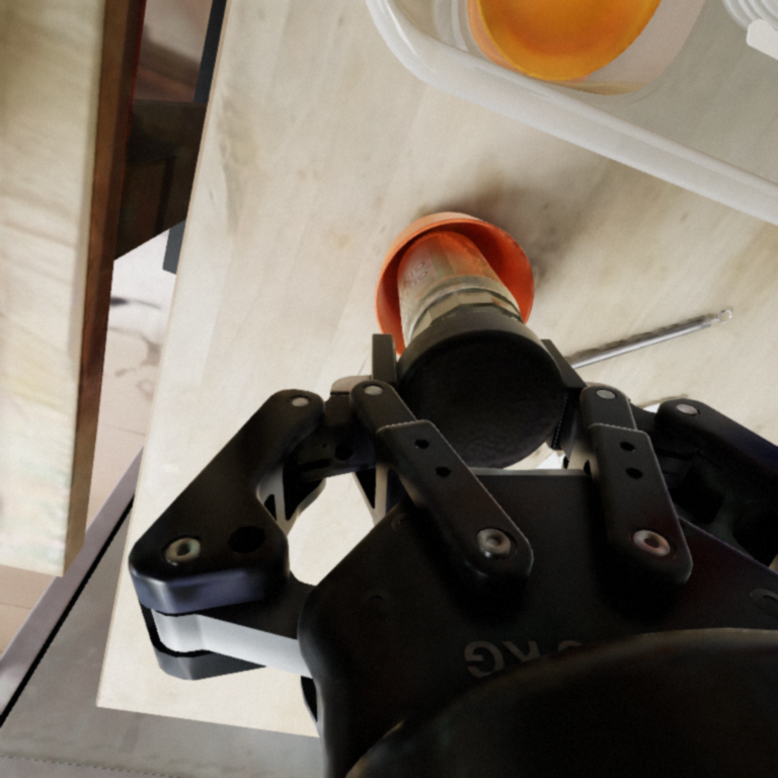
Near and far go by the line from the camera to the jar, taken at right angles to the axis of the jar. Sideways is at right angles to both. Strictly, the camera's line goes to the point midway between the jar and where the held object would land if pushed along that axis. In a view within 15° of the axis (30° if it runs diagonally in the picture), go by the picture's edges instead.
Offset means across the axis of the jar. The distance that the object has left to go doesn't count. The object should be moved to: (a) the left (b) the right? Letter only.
b
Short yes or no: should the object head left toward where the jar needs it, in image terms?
No
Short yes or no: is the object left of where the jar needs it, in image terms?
Yes
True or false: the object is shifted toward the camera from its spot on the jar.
True
